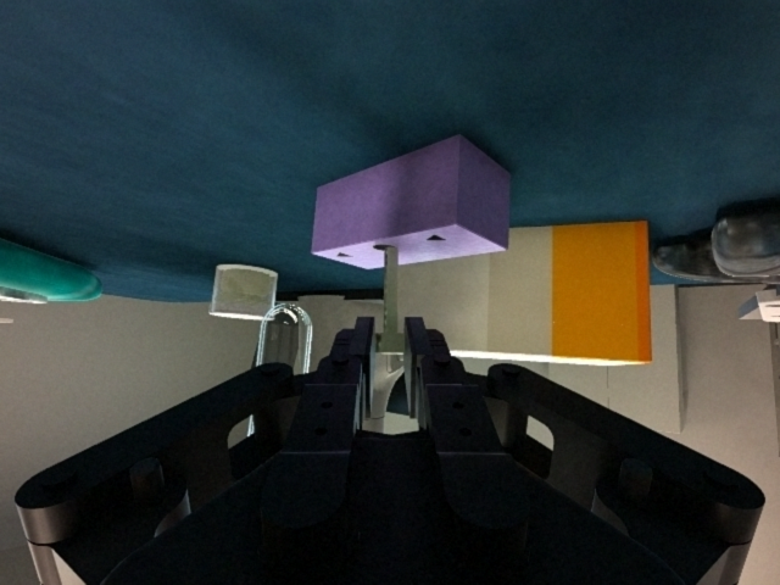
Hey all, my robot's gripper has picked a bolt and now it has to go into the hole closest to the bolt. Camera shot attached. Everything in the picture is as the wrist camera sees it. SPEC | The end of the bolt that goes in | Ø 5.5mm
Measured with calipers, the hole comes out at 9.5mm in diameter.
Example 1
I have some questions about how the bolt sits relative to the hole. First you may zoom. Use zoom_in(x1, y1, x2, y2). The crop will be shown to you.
zoom_in(340, 210, 470, 340)
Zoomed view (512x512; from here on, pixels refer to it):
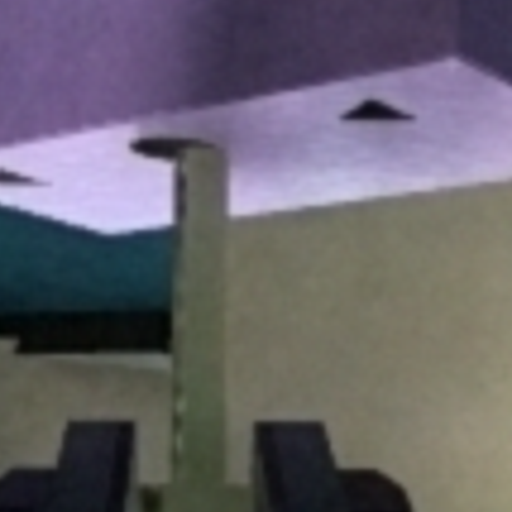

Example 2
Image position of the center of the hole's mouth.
(175, 149)

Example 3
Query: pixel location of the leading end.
(201, 152)

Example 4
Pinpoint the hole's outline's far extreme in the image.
(174, 161)

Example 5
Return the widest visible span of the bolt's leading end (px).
54 px

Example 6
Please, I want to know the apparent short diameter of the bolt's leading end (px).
16 px

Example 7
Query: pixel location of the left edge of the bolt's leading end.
(174, 152)

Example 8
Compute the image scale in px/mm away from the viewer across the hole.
2.5

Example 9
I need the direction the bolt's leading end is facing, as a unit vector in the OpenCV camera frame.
[0.01, -0.98, 0.19]

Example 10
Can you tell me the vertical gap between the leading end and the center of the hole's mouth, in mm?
1 mm

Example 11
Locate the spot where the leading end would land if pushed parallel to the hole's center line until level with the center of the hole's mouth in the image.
(202, 144)

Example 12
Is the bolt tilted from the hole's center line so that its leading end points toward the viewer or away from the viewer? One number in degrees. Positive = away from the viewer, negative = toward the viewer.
2

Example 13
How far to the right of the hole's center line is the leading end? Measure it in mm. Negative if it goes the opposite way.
3

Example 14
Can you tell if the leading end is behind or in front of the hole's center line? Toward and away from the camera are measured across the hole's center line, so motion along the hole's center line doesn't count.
in front

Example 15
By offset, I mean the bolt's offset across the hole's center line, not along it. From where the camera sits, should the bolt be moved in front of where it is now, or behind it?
behind

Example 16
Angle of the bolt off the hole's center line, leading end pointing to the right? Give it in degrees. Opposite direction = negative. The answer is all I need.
-3

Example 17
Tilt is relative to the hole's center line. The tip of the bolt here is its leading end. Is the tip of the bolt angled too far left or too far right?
Too far left
